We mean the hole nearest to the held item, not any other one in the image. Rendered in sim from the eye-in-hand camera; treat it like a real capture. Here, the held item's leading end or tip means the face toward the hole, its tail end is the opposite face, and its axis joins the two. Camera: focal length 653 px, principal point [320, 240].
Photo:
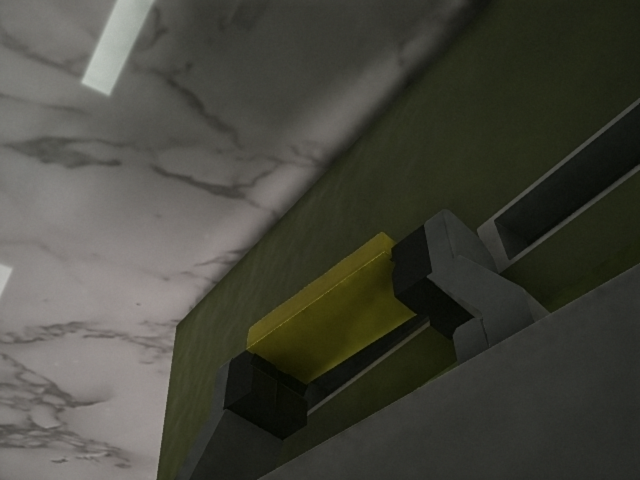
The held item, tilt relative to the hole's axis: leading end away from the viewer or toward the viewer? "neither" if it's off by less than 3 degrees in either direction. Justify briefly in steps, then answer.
If it were straight, the held item would be seen about 55° from end-on
It's seen about 54° from end-on
Its tail end leans 55 - 54 = 1° toward the viewer, so its leading end points away from the viewer
Answer: neither
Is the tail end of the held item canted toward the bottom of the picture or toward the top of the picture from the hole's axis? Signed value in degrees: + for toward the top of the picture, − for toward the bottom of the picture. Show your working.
Leading end at [368, 334]
10 mm back along its center line: [339, 313]
If it were straight, that would be at [335, 318]
The difference has a component of 6.3 px toward the top of the picture
At about 4.38 px/mm, that's 6.3 / 4.38 = 1.4 mm
Its tail end leans asin(1.4 / 10) = 8° that way, so its leading end points toward the bottom of the picture
Answer: 8
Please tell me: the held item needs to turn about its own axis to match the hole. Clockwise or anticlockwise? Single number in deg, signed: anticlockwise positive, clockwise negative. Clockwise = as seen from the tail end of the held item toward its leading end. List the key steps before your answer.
Across its leading end, its midline runs from [304, 375] to [440, 287]
Matched to the hole, that would run from [304, 374] to [440, 288]
So it's rolled about 1° anticlockwise
Answer: -1
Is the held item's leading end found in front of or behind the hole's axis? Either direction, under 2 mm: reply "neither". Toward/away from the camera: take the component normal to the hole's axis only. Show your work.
Leading end at [368, 334], hole at [356, 351]
Gap along the axis ≈ 6.1 mm
Pushed straight in, it lands at [387, 343]
Its miss has a component of 24.3 px toward the viewer
Scale that way ≈ 2.38 px/mm
Offset = 24.3 / 2.38 = 10.2 mm
Answer: In front
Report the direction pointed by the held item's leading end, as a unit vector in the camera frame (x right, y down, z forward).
[0.70, 0.54, 0.46]
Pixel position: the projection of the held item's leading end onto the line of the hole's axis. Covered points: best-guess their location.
[338, 343]
